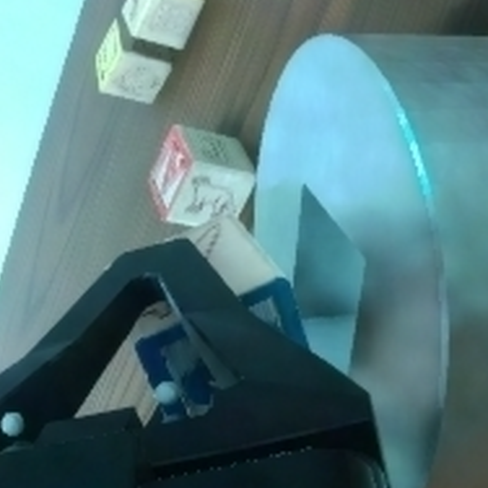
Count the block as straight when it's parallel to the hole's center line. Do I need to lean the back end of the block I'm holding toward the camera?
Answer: Yes.
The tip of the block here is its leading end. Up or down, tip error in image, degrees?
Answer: Up 20°
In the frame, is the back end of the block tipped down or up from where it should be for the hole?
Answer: down
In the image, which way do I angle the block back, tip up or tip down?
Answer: Tip down
